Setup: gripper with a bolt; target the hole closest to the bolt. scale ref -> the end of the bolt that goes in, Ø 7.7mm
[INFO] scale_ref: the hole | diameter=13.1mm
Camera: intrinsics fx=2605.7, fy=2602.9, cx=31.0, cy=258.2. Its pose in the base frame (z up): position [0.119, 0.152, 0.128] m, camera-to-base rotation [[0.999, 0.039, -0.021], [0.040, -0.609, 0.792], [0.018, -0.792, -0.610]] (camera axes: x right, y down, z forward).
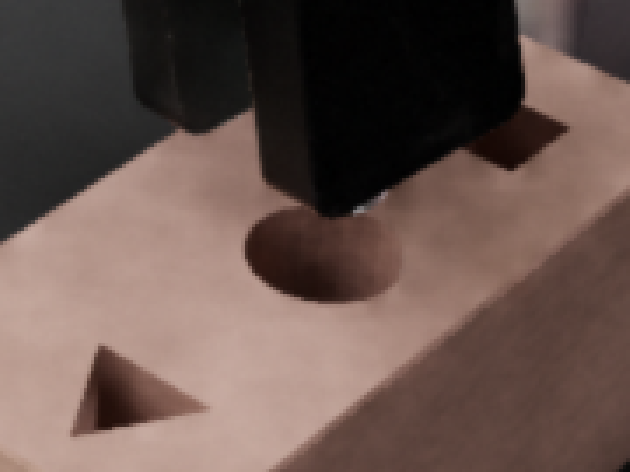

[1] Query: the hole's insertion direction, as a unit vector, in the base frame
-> [0.00, 0.00, -1.00]

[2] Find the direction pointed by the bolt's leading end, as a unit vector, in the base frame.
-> [0.17, -0.01, -0.99]

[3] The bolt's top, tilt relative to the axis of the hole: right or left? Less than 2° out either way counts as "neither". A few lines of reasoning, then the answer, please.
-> Leading end at [341, 189]
10 mm back along its center line: [331, 89]
If it were straight, that would be at [352, 89]
The difference has a component of 20.8 px left
At about 12.43 px/mm, that's 20.8 / 12.43 = 1.7 mm
Its top leans asin(1.7 / 10) = 10° that way, so its leading end points right
So: Left

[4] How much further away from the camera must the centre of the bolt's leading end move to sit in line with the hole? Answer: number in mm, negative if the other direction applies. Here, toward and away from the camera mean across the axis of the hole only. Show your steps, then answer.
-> Leading end at [341, 189], hole at [325, 253]
Gap along the axis ≈ 0.7 mm
Pushed straight in, it lands at [340, 196]
Its miss has a component of 58.3 px away from the camera
Scale that way ≈ 7.21 px/mm
Offset = 58.3 / 7.21 = 8.1 mm
So: -8.1

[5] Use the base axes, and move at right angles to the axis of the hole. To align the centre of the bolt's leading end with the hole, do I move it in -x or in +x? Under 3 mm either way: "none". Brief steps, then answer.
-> Move right ≈ -0.7 mm, along [0.99, -0.12, 0.00]
Move away from the camera ≈ -8.1 mm, along [0.12, 0.99, 0.00]
x: -0.7 × 0.99 + -8.1 × 0.12 = -1.7 mm
So: none
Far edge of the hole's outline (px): [330, 205]
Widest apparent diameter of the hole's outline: 164 px
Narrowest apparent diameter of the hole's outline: 98 px
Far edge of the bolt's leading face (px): [344, 162]
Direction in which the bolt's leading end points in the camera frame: [0.15, 0.79, 0.59]
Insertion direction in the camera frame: [-0.02, 0.79, 0.61]
